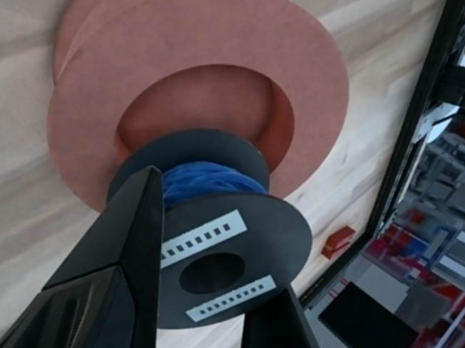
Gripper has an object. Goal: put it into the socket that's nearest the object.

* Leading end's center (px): [191, 198]
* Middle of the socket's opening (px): [207, 149]
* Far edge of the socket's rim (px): [217, 203]
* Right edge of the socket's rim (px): [294, 127]
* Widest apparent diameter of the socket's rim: 185 px
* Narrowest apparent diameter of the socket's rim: 137 px
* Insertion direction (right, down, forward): [-0.17, -0.65, 0.74]
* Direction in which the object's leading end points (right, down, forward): [-0.21, -0.55, 0.81]
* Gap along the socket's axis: 5.3 mm
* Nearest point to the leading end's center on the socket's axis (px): [209, 158]
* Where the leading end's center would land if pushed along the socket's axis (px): [189, 189]
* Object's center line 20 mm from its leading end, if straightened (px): [199, 239]
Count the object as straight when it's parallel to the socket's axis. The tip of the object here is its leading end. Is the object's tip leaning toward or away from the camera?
It's leaning away from the camera.
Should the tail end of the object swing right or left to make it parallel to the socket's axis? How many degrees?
Left, 3.3 degrees
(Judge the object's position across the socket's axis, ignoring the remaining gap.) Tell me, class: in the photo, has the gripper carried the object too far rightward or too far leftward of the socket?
It has carried it too far leftward.
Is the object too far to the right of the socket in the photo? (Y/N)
N
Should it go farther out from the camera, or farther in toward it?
Farther in toward the camera, 21.3 mm.
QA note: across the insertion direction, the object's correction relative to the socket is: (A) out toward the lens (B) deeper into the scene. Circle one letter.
A
